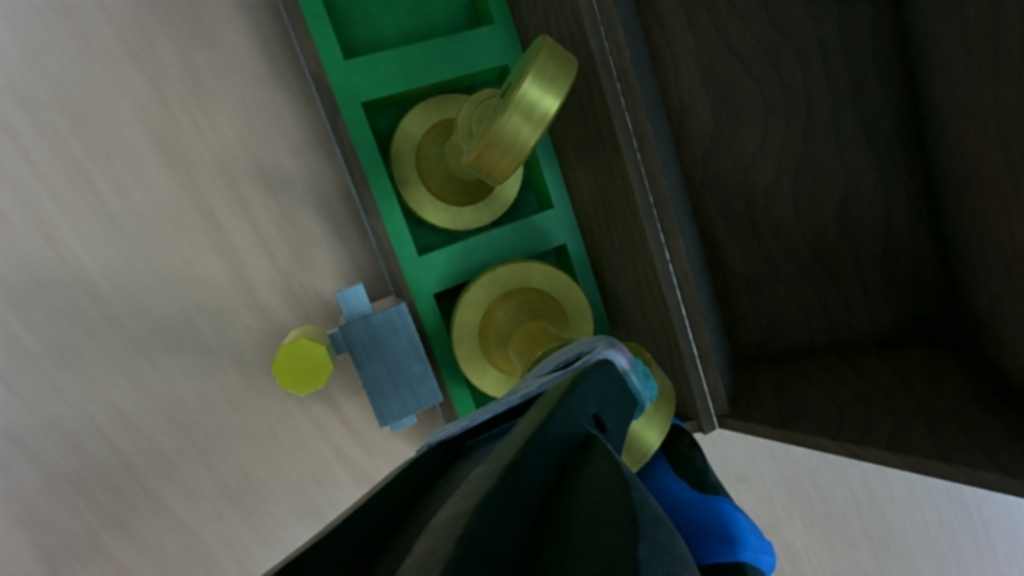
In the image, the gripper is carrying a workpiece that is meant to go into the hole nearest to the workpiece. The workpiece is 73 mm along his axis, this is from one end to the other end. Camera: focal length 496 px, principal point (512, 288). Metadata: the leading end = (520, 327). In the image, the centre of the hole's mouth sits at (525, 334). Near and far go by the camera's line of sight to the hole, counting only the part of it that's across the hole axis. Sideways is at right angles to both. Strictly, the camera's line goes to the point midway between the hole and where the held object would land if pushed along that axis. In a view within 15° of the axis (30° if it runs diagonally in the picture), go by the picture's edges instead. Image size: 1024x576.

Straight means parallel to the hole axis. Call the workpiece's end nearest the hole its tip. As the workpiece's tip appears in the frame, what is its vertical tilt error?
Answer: Tip tilted up
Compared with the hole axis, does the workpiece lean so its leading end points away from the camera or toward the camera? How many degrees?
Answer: Away, 4 degrees
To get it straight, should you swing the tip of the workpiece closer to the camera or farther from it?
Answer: closer
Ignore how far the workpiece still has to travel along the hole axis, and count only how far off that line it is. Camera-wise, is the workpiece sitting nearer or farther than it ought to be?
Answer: nearer
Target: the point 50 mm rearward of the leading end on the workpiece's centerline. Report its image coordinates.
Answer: (574, 394)
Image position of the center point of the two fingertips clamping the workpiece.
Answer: (601, 386)
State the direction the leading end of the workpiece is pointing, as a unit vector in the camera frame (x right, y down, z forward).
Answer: [-0.18, -0.17, 0.97]
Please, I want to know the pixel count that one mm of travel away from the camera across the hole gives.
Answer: 3.1
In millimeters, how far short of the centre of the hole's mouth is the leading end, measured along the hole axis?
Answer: 6 mm
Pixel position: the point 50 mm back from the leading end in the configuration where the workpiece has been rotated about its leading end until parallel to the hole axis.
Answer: (605, 365)
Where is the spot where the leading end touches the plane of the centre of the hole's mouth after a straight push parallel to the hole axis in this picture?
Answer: (514, 325)
